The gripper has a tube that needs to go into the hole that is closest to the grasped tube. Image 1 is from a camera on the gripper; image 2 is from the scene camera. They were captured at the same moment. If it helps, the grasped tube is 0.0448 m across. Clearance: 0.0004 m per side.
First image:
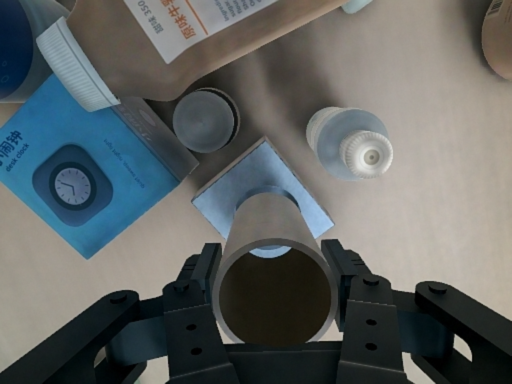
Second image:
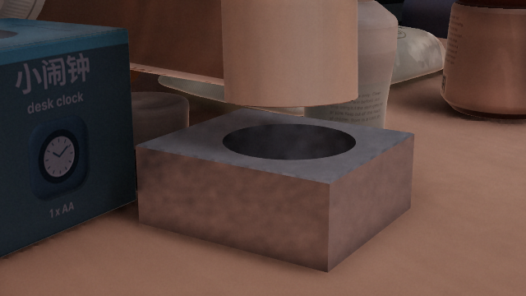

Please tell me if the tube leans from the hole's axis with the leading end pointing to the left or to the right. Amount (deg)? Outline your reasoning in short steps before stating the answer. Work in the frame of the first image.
Leading end at x=268, y=227
50 mm back along its center line: x=270, y=254
If it were straight, that would be at x=270, y=263
The difference has a component of 1.1 px to the right
At about 2.04 px/mm, that's 1.1 / 2.04 = 0.5 mm
Its rear end leans asin(0.5 / 50) = 1° that way, so its leading end points to the left
=> Left, 1°
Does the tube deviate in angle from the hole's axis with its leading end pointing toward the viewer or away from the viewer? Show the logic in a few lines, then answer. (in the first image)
Leading end at x=268, y=227
50 mm back along its center line: x=270, y=254
If it were straight, that would be at x=270, y=263
The difference has a component of 9.2 px toward the viewer
At about 1.87 px/mm, that's 9.2 / 1.87 = 4.9 mm
Its rear end leans asin(4.9 / 50) = 6° that way, so its leading end points away from the viewer
=> Away
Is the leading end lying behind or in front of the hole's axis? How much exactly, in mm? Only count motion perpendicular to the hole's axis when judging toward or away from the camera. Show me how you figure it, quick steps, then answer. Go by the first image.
The first image: leading end at x=268, y=227, hole at x=267, y=218
The second image: leading end at x=291, y=98, hole at x=288, y=140
Let g be the gap along the axis, d the offset away from the first image's camera, and s the offset to the right in the first image
s ≈ 0.3 mm
In the first image it looks 5.7 mm out along the axis: 0.33 g + 0.94 d = 5.7
In the second image it looks 14.1 mm out along the axis: 0.96 g - 0.25 d + 0.11 s = 14.1
Solving: g = 14.9 mm, d = 0.8 mm
=> Behind, 0.8 mm
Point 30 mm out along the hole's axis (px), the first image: x=268, y=235
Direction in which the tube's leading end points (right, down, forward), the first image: [0.01, -0.16, 0.99]
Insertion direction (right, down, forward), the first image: [0.01, -0.26, 0.97]
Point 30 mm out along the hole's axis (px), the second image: x=289, y=53
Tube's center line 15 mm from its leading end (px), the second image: x=290, y=53
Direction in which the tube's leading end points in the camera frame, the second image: [0.03, 0.98, 0.19]
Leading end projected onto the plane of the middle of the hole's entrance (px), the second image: x=290, y=140
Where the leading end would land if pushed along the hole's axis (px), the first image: x=267, y=219
